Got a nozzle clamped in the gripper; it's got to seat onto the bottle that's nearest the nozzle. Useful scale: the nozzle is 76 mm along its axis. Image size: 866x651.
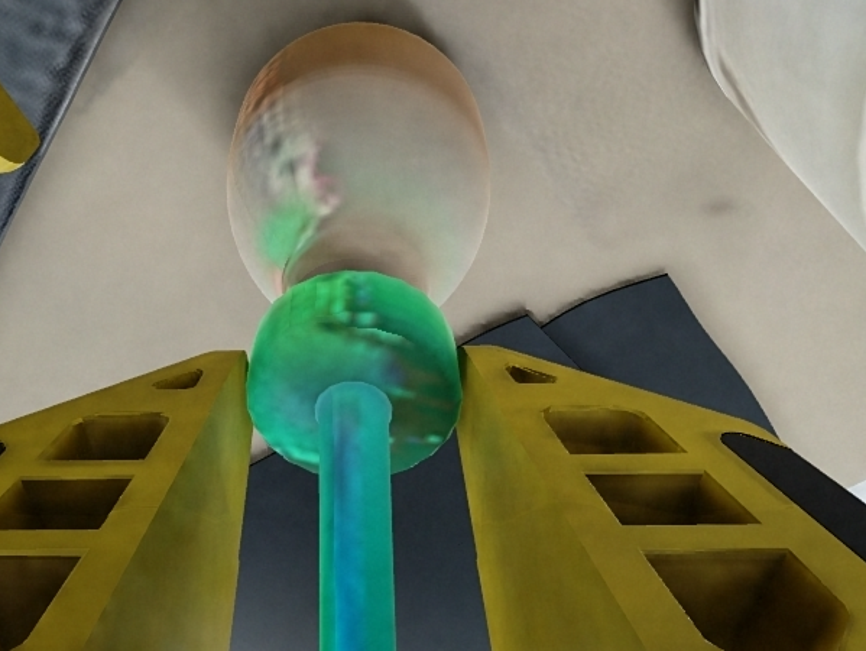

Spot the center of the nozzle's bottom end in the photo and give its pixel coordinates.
[353, 353]

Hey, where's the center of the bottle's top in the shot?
[354, 317]

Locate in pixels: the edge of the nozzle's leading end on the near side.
[355, 267]

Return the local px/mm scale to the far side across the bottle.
4.6

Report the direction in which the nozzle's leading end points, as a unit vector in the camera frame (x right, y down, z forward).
[0.04, -0.47, 0.88]

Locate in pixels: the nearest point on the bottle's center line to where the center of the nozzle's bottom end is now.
[353, 361]

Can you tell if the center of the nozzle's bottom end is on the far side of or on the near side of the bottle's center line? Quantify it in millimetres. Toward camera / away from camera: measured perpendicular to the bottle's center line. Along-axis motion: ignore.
near side, 1.6 mm

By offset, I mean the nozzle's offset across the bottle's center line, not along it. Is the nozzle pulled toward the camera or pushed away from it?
pulled

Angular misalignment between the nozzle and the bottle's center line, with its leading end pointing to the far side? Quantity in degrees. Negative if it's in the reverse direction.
+1.4

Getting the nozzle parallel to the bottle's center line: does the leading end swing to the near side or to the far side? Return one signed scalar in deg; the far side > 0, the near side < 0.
-1.4

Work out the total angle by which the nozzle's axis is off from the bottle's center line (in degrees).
1.5°
